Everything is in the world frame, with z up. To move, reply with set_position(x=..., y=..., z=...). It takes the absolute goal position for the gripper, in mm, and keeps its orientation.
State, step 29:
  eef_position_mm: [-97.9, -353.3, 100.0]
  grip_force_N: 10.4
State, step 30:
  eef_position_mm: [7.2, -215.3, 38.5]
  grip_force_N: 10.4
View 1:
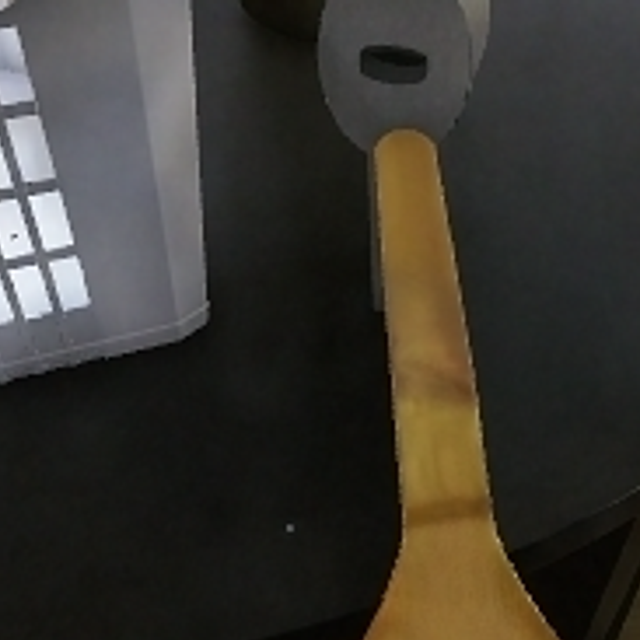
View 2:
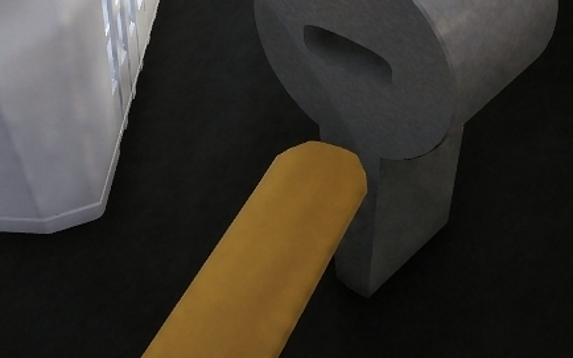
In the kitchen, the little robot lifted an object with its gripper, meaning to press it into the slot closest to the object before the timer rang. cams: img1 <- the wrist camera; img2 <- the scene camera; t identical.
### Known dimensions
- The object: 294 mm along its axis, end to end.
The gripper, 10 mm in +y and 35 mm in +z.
set_position(x=7.2, y=-205.3, z=73.5)
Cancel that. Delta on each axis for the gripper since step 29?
[105.1, 138.0, -61.5]
